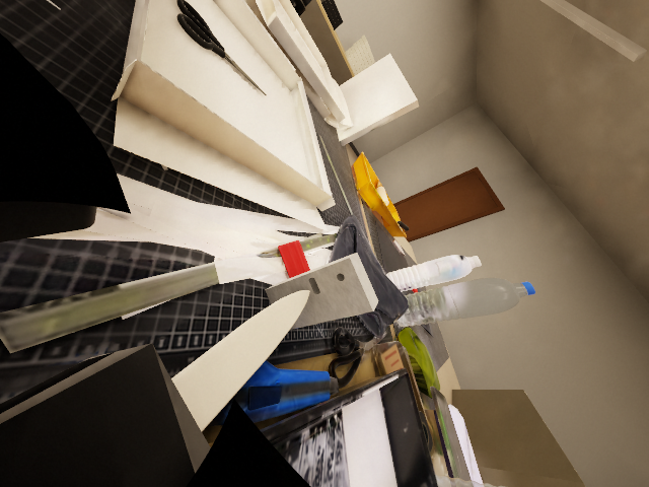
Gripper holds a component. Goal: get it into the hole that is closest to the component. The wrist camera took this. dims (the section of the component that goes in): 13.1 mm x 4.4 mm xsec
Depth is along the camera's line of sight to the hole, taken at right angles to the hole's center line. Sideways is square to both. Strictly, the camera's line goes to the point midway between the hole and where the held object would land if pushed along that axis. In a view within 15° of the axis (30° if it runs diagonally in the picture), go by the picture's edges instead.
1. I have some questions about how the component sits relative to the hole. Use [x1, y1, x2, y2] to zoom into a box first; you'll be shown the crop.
[230, 230, 340, 340]
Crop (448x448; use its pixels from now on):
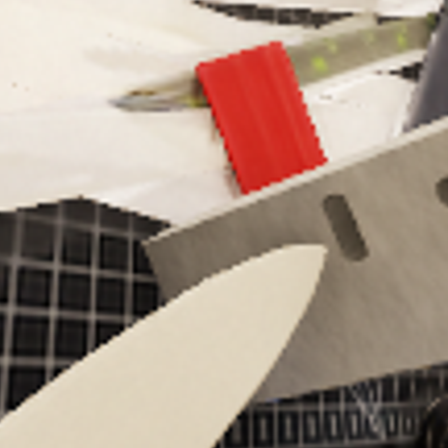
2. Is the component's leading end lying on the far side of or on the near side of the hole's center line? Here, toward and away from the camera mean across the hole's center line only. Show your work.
Leading end at (320, 248), hole at (344, 227)
Gap along the axis ≈ 4.1 mm
Pushed straight in, it lands at (330, 241)
Its miss has a component of 19.8 px to the far side
Scale that way ≈ 3.75 px/mm
Offset = 19.8 / 3.75 = 5.3 mm
=> Far side
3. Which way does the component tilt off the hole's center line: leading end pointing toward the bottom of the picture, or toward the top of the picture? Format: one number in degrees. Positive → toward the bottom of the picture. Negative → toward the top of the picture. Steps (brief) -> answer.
Leading end at (320, 248)
50 mm back along its center line: (166, 391)
If it were straight, that would be at (161, 369)
The difference has a component of 21.1 px toward the bottom of the picture
At about 6.38 px/mm, that's 21.1 / 6.38 = 3.3 mm
Its tail end leans asin(3.3 / 50) = 4° that way, so its leading end points toward the top of the picture
=> -4
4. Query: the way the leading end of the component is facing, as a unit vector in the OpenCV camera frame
[0.42, -0.24, 0.87]
